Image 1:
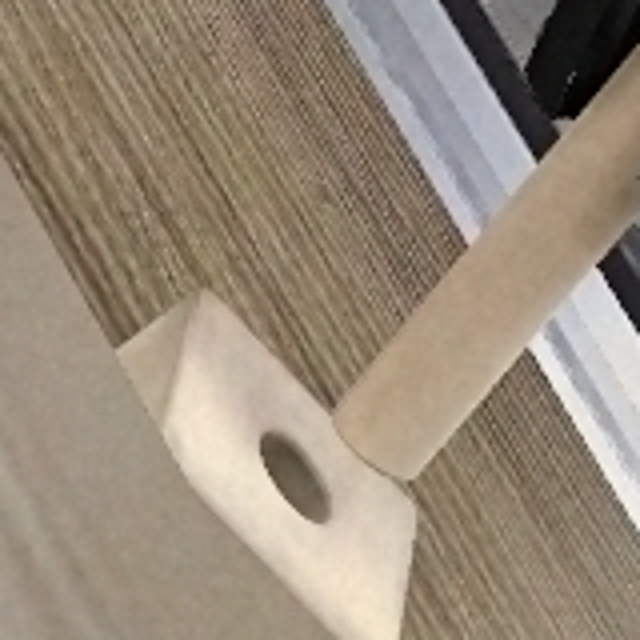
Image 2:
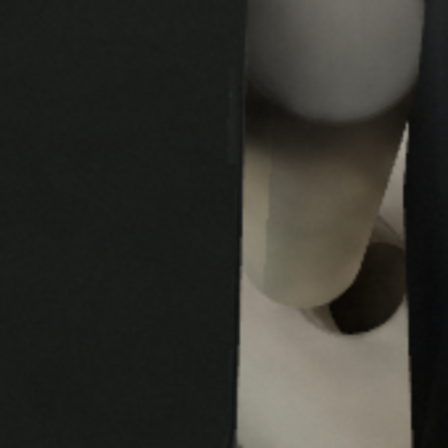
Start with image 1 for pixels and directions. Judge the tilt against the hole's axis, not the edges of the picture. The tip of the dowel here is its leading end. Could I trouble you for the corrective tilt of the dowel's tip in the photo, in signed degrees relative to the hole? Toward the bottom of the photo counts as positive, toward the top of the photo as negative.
-13°

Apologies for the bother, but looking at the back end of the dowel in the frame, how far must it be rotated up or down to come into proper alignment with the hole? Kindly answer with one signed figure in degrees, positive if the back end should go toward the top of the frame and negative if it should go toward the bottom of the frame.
-13°

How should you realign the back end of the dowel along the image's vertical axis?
Tilt it down

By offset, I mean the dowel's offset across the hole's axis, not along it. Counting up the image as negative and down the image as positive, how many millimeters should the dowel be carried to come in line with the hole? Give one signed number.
-1.7 mm

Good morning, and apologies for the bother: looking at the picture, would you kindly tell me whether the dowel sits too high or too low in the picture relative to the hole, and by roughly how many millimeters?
Too low, by 1.7 mm

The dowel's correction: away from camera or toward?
Away from the camera.
